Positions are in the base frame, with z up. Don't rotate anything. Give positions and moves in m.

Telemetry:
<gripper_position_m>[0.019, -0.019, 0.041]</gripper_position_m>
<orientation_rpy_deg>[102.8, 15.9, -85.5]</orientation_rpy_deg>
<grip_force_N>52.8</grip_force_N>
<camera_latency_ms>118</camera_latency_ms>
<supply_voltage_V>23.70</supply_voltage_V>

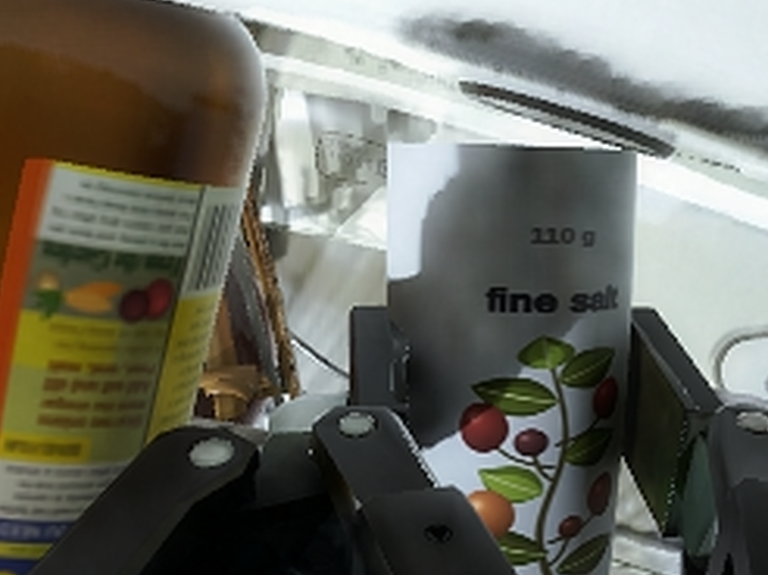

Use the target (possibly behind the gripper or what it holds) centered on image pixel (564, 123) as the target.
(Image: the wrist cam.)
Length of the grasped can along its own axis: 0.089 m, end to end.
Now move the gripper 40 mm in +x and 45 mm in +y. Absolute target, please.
[0.059, 0.026, 0.041]
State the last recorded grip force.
52.8 N
